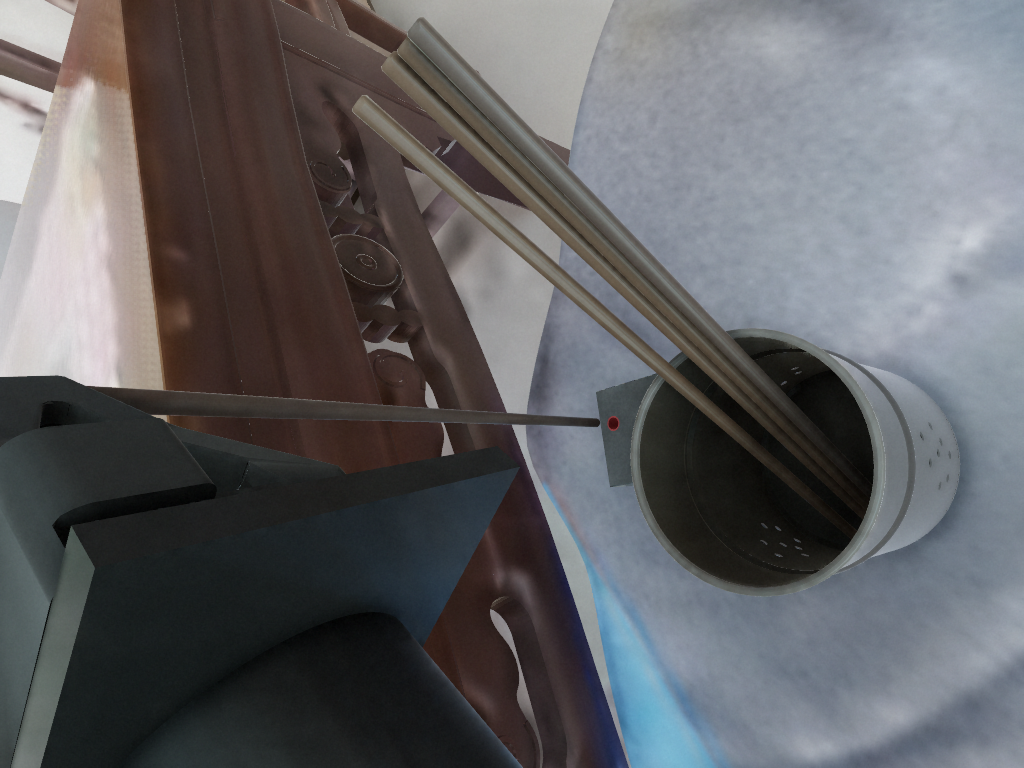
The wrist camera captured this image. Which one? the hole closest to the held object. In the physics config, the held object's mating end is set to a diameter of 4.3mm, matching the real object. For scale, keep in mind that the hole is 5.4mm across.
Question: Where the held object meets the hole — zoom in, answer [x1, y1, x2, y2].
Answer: [550, 370, 650, 470]
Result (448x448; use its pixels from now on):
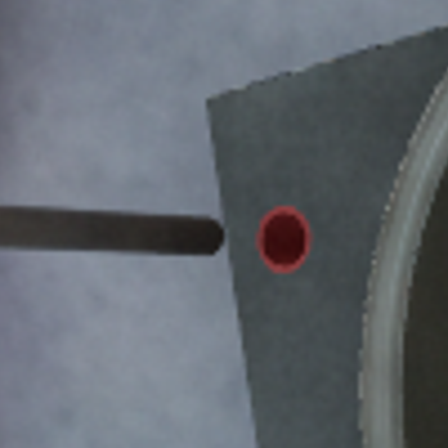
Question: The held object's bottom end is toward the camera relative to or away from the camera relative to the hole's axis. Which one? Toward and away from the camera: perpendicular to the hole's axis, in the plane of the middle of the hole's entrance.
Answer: away
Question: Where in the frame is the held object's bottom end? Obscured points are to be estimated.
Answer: (213, 236)
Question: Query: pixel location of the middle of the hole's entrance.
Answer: (283, 239)
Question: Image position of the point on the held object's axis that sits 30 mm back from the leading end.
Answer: (9, 227)
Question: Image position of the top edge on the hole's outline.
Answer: (285, 212)
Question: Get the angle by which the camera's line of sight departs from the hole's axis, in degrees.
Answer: 37.3°
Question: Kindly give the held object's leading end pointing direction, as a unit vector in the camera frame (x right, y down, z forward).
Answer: [0.72, 0.07, 0.70]
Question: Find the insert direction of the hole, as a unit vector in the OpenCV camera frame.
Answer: [0.72, 0.08, 0.69]
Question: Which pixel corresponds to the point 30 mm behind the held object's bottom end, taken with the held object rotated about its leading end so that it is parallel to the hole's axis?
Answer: (8, 225)
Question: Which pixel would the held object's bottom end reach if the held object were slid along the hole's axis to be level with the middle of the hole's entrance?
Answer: (262, 239)
